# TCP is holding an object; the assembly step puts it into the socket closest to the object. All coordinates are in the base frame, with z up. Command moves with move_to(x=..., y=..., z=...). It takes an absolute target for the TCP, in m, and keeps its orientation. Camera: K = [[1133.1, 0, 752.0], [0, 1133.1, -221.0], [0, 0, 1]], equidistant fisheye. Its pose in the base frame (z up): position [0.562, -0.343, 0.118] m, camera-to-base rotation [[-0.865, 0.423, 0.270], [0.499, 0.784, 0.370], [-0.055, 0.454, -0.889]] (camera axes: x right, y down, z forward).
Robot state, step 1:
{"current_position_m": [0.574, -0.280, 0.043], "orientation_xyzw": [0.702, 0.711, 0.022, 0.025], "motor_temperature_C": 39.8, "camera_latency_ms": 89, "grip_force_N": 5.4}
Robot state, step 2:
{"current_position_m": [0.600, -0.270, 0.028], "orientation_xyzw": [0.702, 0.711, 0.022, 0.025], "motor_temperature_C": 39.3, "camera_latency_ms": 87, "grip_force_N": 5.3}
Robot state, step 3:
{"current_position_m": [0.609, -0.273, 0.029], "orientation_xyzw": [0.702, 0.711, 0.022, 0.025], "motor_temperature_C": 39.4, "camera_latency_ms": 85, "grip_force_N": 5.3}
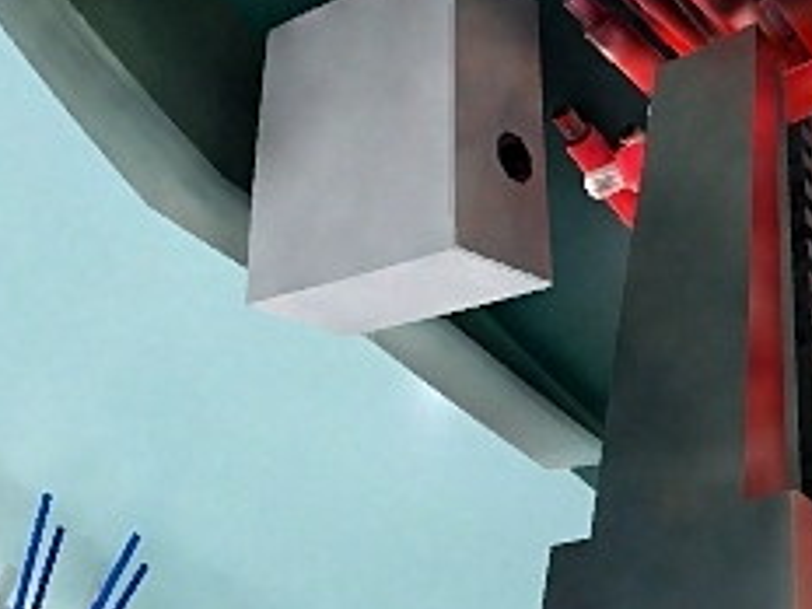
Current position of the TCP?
[0.609, -0.273, 0.029]

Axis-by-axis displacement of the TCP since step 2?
[0.009, -0.003, 0.001]
